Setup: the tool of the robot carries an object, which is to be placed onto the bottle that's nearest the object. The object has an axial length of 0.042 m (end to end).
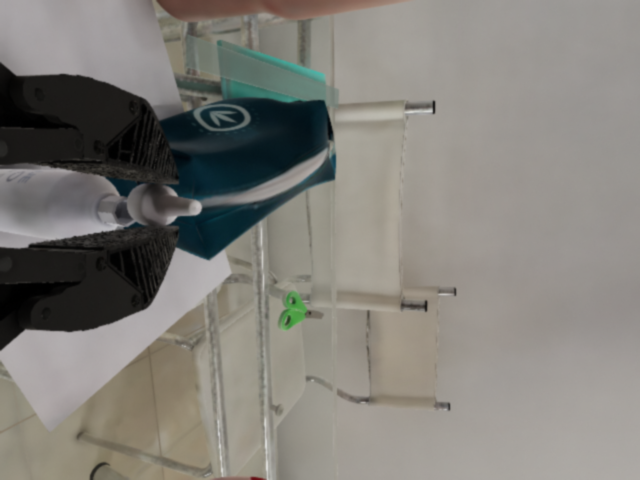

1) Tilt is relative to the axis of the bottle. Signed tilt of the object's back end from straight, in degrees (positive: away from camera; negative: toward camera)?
-13°
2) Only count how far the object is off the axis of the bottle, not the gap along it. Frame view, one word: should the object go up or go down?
down
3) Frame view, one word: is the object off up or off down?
up
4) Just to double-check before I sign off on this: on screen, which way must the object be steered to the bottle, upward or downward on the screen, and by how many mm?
Downward, 4.4 mm
